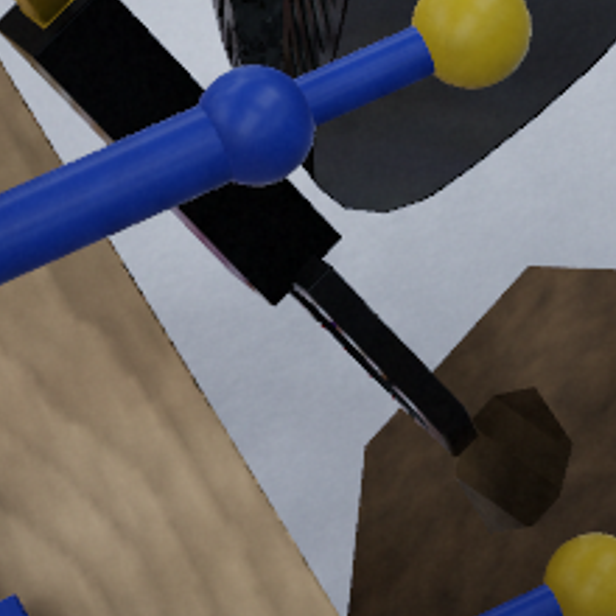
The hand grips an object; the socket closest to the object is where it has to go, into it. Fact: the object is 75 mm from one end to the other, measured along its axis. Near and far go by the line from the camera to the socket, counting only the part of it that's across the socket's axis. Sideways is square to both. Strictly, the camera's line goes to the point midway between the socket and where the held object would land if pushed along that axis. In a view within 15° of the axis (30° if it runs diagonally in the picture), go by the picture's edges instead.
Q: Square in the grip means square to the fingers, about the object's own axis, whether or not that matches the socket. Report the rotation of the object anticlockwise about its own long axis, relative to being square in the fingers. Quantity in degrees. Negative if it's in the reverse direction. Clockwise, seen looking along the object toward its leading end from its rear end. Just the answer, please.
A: 11
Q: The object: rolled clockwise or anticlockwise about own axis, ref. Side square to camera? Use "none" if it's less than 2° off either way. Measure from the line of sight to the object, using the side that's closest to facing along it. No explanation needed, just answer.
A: anticlockwise
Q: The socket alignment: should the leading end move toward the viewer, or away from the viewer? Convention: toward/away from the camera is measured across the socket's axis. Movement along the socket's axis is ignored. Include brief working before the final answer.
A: Leading end at (467, 445), socket at (512, 459)
Gap along the axis ≈ 3.2 mm
Pushed straight in, it lands at (493, 463)
Its miss has a component of 13.2 px away from the viewer
Scale that way ≈ 6.48 px/mm
Offset = 13.2 / 6.48 = 2.0 mm
Answer: toward
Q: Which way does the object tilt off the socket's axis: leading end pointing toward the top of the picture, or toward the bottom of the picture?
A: down
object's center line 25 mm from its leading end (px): (289, 258)
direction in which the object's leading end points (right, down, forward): [0.55, 0.62, 0.57]
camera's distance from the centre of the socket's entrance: 39.3 cm
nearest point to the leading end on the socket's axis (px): (486, 440)
